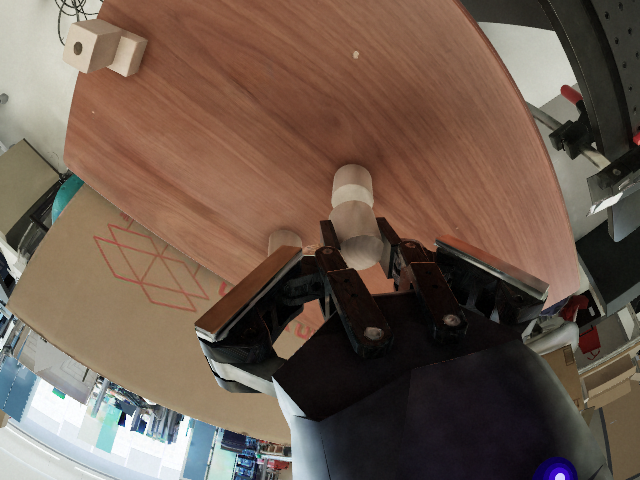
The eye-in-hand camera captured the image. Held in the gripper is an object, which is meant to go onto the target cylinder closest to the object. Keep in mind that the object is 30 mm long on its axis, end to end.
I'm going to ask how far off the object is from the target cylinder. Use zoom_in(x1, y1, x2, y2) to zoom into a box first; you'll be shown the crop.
zoom_in(300, 150, 430, 280)
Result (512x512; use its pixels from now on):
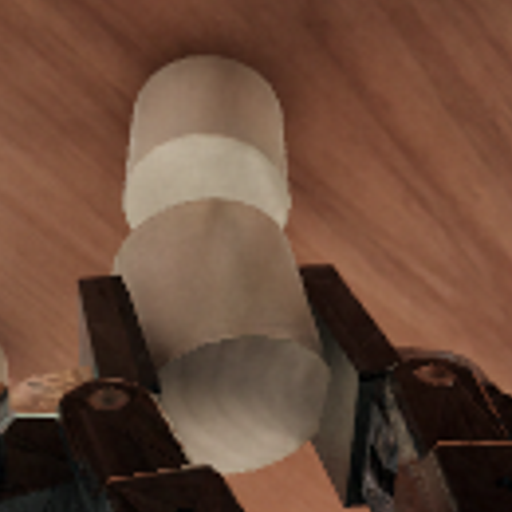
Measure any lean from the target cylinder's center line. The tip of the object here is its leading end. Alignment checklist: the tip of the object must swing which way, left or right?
right
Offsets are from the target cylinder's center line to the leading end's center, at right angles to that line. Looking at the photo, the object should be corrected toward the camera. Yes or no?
No
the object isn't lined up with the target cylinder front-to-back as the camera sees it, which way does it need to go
back, away from the camera
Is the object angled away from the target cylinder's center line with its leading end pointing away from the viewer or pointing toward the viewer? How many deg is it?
toward, 2 degrees
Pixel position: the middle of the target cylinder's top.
(206, 206)
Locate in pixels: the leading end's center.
(202, 269)
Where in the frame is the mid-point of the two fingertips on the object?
(204, 326)
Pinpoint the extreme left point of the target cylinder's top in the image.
(122, 205)
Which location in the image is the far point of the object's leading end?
(200, 335)
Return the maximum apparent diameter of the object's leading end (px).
181 px
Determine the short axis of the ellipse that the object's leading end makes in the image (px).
134 px
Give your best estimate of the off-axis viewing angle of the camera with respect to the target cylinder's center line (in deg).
35 degrees
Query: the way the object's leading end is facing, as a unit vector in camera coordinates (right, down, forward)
[-0.09, -0.70, 0.71]
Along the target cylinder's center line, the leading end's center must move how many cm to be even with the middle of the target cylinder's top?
1.99 cm
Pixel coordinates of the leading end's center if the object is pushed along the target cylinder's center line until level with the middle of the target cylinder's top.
(203, 197)
